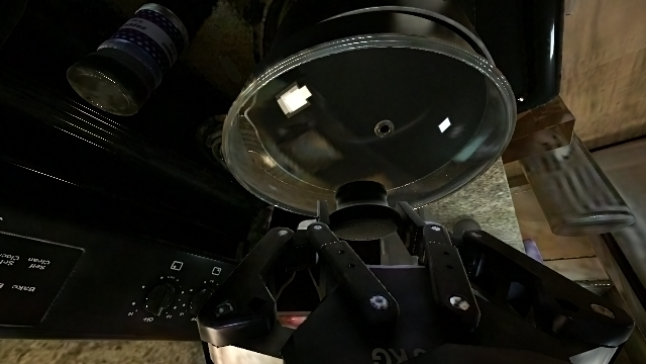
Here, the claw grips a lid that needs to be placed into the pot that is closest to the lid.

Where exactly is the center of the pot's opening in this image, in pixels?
[365, 137]

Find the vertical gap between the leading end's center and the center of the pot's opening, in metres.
0.012 m

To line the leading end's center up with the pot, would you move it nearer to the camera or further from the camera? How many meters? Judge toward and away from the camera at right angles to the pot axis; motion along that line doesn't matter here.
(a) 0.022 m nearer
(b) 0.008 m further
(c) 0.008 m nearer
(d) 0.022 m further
b

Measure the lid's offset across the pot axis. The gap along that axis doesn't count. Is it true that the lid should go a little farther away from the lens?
Yes

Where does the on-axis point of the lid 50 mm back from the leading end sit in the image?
[360, 193]

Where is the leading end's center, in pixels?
[355, 142]

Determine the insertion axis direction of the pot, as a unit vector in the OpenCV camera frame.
[0.07, -0.84, 0.54]

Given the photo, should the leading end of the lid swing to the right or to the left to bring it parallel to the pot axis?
Right

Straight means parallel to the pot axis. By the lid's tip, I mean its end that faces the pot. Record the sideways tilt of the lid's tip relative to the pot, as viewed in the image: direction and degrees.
Left, 3°

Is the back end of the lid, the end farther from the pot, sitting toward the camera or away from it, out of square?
Away from it

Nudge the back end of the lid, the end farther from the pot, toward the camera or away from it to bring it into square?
Toward the camera

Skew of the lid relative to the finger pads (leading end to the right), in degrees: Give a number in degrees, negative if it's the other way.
0

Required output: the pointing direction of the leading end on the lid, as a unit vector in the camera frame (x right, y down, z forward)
[0.00, -0.86, 0.51]

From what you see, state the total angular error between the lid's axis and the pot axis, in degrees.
4°
